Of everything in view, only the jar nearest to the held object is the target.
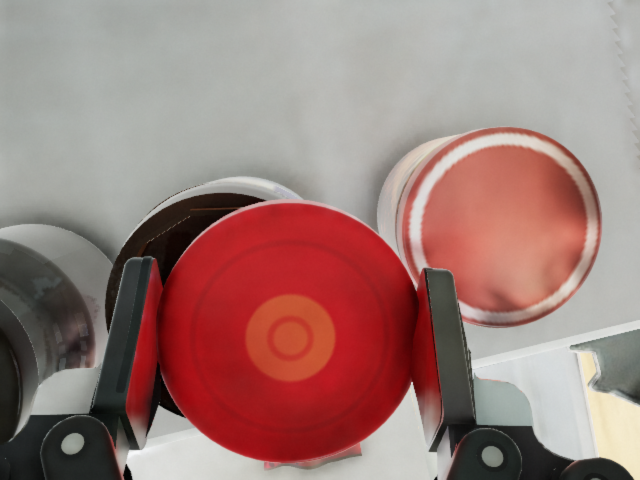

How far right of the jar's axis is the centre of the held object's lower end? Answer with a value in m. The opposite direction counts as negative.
+0.017
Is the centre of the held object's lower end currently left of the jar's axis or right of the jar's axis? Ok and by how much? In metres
Right, 0.017 m
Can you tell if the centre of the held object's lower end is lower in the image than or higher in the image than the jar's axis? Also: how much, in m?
Lower, 0.001 m
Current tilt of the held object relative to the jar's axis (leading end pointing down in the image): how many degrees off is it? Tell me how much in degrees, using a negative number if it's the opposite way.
-1
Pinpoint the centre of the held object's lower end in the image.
[289, 326]
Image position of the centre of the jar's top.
[222, 317]
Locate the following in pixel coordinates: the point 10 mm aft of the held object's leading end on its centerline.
[290, 337]
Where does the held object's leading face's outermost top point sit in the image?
[289, 198]
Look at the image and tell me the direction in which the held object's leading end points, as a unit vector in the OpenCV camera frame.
[-0.06, -0.13, 0.99]
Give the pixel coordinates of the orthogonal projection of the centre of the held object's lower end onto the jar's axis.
[220, 322]
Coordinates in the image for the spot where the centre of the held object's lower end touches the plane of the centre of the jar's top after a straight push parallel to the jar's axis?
[289, 321]
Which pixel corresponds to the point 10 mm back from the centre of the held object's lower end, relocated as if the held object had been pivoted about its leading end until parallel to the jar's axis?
[289, 336]
